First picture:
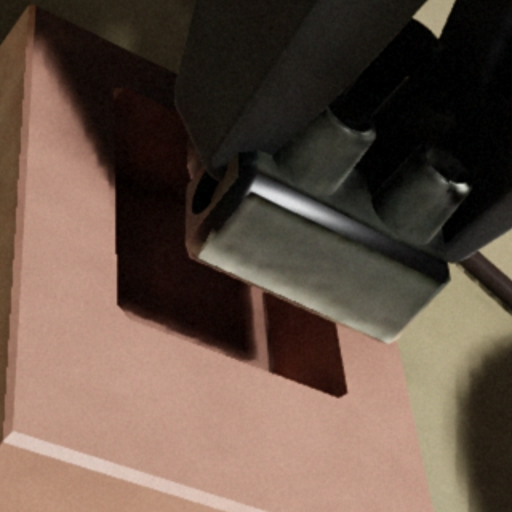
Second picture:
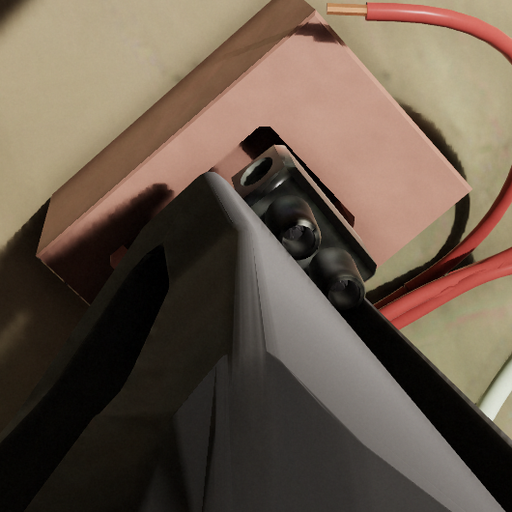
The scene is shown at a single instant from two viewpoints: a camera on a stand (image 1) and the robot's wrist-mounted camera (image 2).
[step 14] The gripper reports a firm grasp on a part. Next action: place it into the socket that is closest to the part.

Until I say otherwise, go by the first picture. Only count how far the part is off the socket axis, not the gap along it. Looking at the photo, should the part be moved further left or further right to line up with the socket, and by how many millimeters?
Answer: Further left, 1.7 mm
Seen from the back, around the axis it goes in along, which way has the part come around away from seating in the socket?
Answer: Clockwise
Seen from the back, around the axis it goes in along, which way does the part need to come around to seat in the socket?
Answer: Counterclockwise
